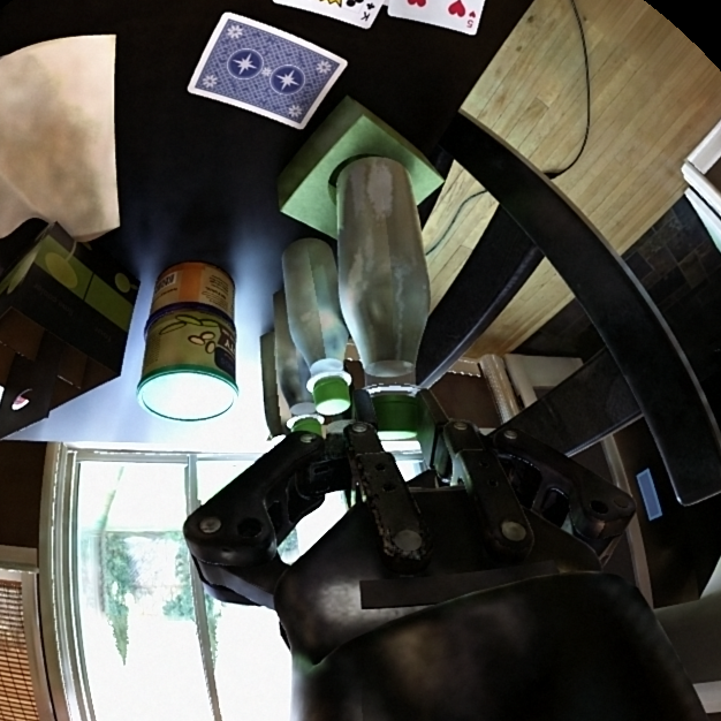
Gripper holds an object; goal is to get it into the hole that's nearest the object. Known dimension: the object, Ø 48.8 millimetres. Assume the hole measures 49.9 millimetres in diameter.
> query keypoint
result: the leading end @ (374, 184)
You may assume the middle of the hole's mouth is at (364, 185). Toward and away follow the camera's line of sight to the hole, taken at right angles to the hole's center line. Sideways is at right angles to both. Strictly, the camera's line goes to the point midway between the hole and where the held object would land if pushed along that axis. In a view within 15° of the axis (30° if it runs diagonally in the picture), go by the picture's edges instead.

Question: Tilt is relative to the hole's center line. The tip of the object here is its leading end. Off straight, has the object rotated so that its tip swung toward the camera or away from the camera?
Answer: Toward the camera
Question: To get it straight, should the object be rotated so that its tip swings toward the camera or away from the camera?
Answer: Away from the camera
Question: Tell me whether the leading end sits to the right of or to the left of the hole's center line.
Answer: right
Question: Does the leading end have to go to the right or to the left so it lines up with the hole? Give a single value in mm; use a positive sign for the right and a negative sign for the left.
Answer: -6
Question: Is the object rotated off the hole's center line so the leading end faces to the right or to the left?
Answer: right
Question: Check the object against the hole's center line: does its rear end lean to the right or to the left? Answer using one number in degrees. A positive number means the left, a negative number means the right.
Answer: 13
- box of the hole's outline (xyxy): [327, 153, 400, 214]
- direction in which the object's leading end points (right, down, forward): [0.00, -0.98, 0.20]
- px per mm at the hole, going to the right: 1.5
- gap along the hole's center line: 7 mm
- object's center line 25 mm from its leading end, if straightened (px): (384, 203)
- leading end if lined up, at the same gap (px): (367, 190)
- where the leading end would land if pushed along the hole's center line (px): (371, 179)
